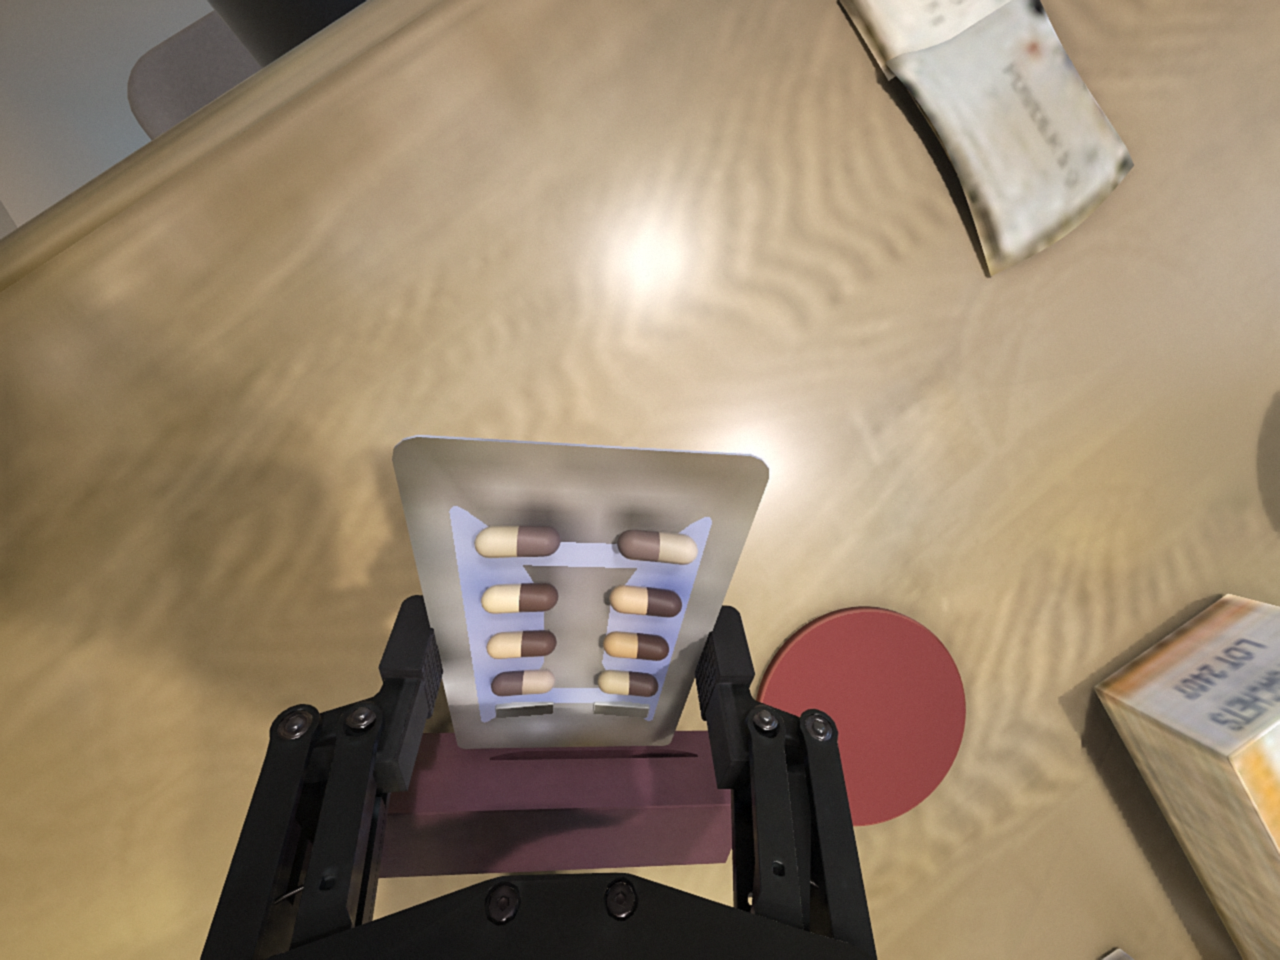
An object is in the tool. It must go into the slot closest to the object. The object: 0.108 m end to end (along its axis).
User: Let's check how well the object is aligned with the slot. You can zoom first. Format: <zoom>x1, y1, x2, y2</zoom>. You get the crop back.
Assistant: <zoom>200, 300, 850, 950</zoom>
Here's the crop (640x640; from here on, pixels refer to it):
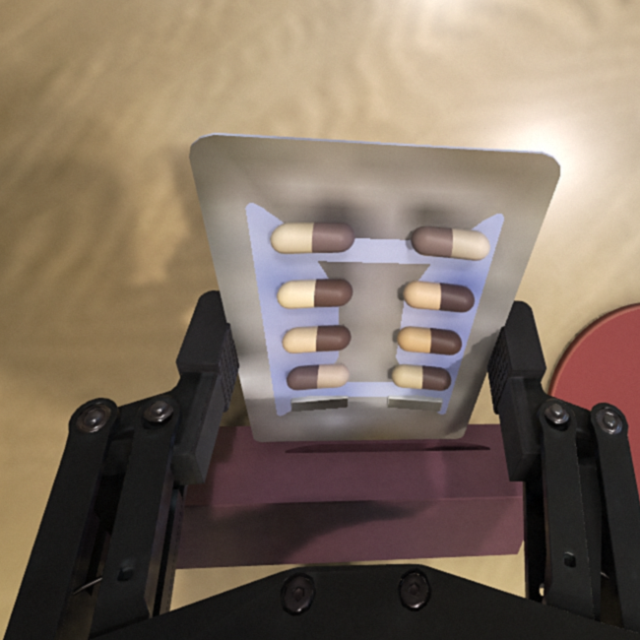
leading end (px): [361, 440]
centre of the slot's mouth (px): [390, 447]
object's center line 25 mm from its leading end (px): [364, 399]
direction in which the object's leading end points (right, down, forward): [-0.12, 0.75, 0.65]
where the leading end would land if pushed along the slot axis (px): [360, 446]
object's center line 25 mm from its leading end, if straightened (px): [365, 384]

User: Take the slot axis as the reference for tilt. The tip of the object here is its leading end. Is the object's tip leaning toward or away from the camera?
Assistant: It's leaning away from the camera.

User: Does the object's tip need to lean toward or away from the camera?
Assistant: It needs to lean toward the camera.

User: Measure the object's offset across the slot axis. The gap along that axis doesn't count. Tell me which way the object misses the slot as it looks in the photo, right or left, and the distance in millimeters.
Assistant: Left, 8.6 millimeters
